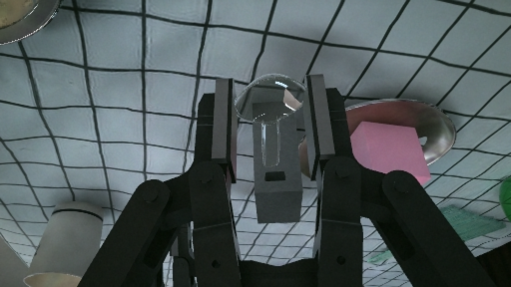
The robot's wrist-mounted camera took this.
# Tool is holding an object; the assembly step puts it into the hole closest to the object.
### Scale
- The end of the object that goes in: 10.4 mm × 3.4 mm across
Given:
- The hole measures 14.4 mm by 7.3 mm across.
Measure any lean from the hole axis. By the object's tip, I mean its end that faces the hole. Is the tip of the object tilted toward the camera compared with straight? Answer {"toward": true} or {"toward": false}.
{"toward": false}

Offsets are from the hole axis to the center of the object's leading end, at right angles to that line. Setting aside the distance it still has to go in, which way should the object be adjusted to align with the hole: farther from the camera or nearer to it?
Nearer

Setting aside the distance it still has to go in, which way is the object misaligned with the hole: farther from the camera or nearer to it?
Farther

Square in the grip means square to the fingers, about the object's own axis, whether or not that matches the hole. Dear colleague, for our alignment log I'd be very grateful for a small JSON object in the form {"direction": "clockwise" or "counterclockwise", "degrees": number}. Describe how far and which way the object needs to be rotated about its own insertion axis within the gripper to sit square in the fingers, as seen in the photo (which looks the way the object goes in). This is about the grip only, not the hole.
{"direction": "clockwise", "degrees": 8}

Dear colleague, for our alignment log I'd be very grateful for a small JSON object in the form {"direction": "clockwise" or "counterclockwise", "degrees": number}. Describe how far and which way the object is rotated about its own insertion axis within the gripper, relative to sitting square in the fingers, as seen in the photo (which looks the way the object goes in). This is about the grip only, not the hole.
{"direction": "counterclockwise", "degrees": 8}

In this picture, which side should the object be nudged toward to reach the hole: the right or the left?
It should be nudged toward the right.

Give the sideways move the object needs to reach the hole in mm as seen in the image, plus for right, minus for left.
+2.6 mm

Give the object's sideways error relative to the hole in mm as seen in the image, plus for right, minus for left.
-2.6 mm

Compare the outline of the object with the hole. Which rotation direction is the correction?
Clockwise

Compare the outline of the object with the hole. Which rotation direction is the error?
Counterclockwise
